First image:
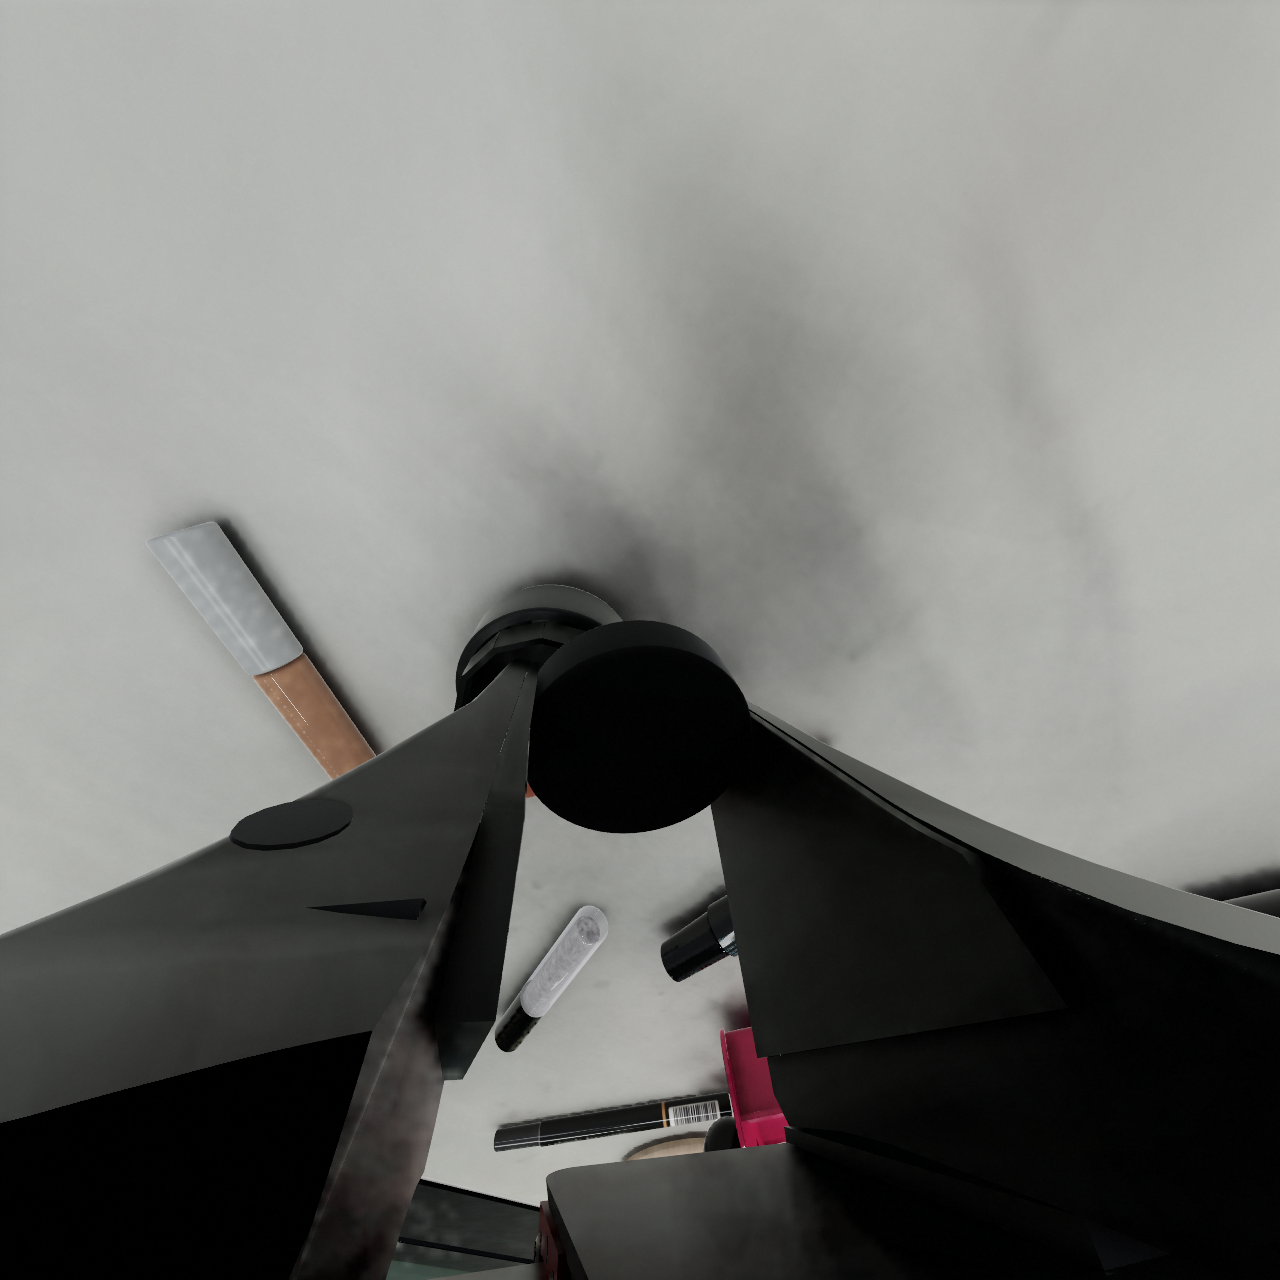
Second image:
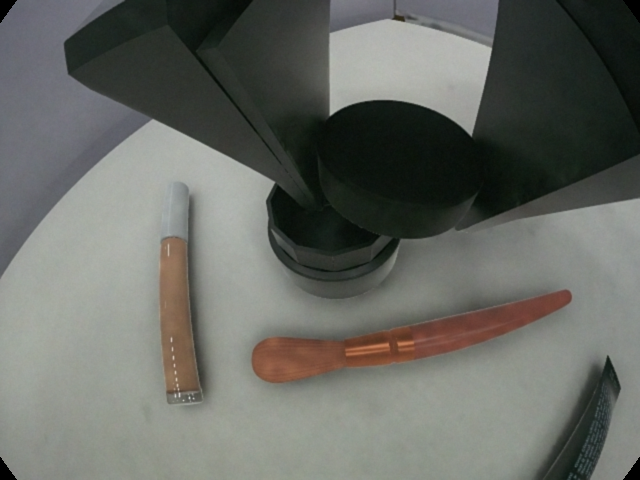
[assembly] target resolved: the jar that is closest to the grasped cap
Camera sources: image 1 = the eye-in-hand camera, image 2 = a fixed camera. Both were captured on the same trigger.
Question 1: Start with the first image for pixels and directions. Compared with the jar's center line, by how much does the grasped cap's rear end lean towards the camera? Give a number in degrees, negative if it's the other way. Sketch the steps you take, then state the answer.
Leading end at (632, 714)
10 mm back along its center line: (638, 742)
If it were straight, that would be at (634, 742)
The difference has a component of 0.4 px nearer to the camera
At about 3.83 px/mm, that's 0.4 / 3.83 = 0.1 mm
Its rear end leans asin(0.1 / 10) = 1° that way, so its leading end points further from the camera
So: 1
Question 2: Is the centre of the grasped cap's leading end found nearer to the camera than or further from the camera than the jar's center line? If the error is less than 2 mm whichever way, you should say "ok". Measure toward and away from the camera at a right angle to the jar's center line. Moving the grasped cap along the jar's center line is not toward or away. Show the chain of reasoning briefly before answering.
The first image: leading end at (632, 714), jar at (544, 717)
The second image: leading end at (397, 173), jar at (331, 196)
Let g be the gap along the axis, d the offset away from the first image's camera, and s the offset to the right in the first image
s ≈ 20.2 mm
In the first image it looks -3.7 mm out along the axis: 0.6 g + 0.79 d - 0.12 s = -3.7
In the second image it looks 4.6 mm out along the axis: 0.66 g - 0.75 d - 0.09 s = 4.6
Solving: g = 4.2 mm, d = -4.8 mm
So: nearer
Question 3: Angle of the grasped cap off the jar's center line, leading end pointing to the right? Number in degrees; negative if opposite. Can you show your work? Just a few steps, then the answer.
Leading end at (632, 714)
10 mm back along its center line: (638, 742)
If it were straight, that would be at (634, 742)
The difference has a component of 3.3 px to the right
At about 4.77 px/mm, that's 3.3 / 4.77 = 0.7 mm
Its rear end leans asin(0.7 / 10) = 4° that way, so its leading end points to the left
So: -4
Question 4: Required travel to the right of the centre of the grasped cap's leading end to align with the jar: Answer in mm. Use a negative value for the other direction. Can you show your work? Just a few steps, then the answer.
Leading end at (632, 714), jar at (544, 717)
Gap along the axis ≈ 4.3 mm
Pushed straight on, it lands at (631, 703)
Its miss has a component of 86.0 px to the right
Scale that way ≈ 4.26 px/mm
Offset = 86.0 / 4.26 = 20.2 mm
So: -20.2
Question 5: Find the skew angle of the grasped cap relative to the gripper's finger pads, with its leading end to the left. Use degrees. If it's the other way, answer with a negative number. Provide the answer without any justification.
0
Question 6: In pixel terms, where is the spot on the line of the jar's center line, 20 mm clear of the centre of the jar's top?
(532, 778)
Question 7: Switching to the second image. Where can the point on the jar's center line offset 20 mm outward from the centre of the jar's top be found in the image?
(324, 144)
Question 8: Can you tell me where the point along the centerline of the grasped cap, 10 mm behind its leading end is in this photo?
(402, 148)
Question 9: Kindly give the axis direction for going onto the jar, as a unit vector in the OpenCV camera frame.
[0.12, 0.52, 0.84]
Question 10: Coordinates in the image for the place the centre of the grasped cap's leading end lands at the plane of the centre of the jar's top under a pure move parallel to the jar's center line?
(395, 183)
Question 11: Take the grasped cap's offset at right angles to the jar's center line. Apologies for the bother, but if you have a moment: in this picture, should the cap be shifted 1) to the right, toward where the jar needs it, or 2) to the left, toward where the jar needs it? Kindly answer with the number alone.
2
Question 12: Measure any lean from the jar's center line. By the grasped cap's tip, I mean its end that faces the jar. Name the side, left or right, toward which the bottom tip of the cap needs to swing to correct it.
right
